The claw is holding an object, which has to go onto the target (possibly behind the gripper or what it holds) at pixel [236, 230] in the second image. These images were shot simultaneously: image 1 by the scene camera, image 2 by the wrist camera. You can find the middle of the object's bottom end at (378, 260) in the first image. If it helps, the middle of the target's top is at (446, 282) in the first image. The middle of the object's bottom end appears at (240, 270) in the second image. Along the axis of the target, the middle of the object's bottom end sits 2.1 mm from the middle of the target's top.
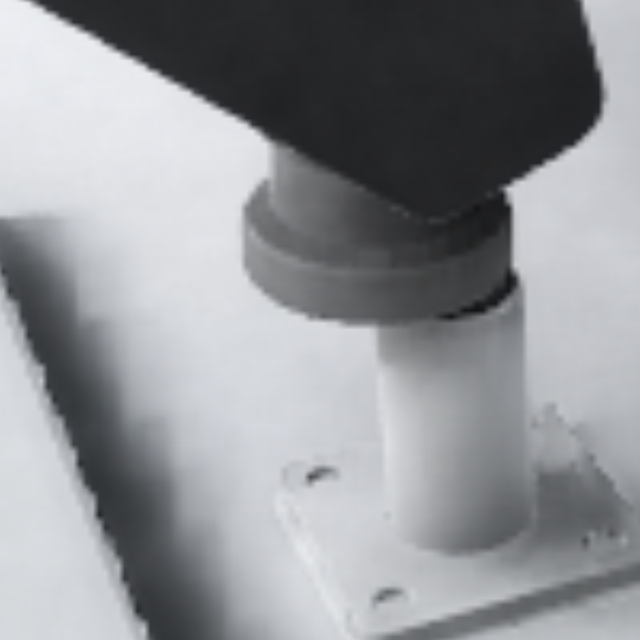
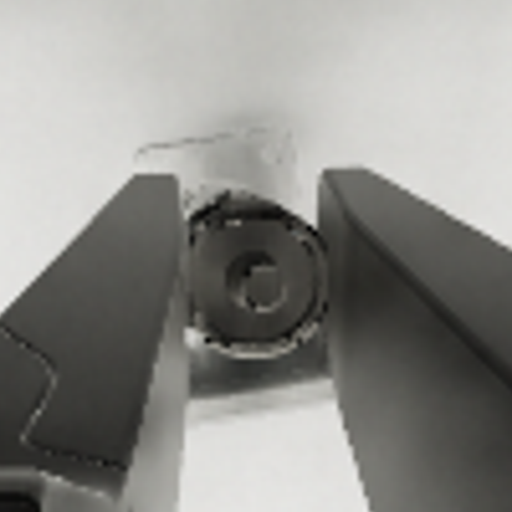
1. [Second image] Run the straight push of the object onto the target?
No. Swing the object's rear end 4 degrees toward the bottom of the picture, pivoting on its leading end. Move the object 3.6 mm toward the top of the picture. Then guide it straight on.

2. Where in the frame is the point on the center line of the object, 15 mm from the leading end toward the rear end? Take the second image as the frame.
(255, 281)

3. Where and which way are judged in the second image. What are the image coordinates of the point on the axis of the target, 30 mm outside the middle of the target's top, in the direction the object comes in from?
(274, 268)

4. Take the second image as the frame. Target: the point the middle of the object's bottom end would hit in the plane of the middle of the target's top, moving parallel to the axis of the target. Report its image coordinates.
(238, 267)

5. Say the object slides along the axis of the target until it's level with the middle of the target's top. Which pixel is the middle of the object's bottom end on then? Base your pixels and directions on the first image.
(380, 295)

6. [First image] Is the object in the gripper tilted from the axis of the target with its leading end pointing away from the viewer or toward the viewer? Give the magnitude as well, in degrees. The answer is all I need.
1 degree toward

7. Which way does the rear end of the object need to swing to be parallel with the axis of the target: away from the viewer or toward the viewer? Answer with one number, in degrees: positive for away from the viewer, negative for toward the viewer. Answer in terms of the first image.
-1
